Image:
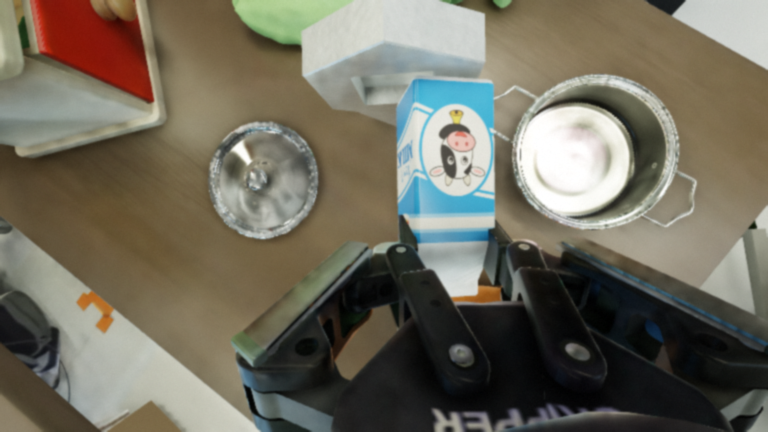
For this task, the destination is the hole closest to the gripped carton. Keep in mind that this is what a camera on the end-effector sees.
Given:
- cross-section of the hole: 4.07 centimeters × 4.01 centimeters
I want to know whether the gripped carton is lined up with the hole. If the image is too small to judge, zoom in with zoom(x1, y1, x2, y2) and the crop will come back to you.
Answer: zoom(260, 30, 570, 340)
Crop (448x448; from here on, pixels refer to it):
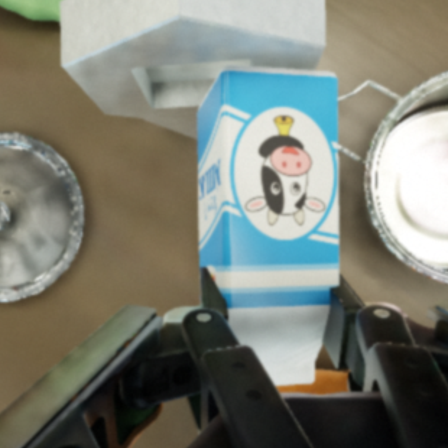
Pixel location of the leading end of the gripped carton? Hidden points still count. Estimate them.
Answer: (261, 89)
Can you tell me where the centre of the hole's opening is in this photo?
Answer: (195, 87)
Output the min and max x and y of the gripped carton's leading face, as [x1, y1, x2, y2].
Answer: [197, 61, 338, 110]
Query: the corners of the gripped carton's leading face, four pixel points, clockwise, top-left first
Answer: (222, 61), (338, 69), (290, 110), (197, 106)
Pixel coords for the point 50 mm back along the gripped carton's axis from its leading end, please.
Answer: (262, 229)
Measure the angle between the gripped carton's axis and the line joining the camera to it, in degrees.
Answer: 69°
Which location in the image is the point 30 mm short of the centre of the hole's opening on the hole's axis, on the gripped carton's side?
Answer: (196, 169)
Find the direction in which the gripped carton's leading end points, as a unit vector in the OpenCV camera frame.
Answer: [-0.01, -1.00, 0.00]
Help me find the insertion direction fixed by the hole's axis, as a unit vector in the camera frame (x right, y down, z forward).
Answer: [-0.02, -1.00, -0.02]
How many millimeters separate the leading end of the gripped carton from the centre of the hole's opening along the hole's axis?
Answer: 2.8 mm
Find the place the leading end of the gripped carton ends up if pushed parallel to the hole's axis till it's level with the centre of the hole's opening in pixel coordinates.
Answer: (261, 81)
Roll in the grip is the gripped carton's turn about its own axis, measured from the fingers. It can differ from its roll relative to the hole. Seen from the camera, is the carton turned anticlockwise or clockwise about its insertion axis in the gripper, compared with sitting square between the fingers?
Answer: Clockwise
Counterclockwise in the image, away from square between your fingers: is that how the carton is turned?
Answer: No
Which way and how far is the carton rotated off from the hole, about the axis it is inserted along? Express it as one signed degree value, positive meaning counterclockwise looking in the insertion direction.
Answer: -17°
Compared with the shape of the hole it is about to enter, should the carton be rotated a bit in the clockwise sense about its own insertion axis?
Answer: No
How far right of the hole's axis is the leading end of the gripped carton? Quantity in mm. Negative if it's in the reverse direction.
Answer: 23.7
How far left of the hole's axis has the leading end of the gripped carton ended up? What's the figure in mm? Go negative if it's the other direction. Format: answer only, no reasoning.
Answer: -23.7
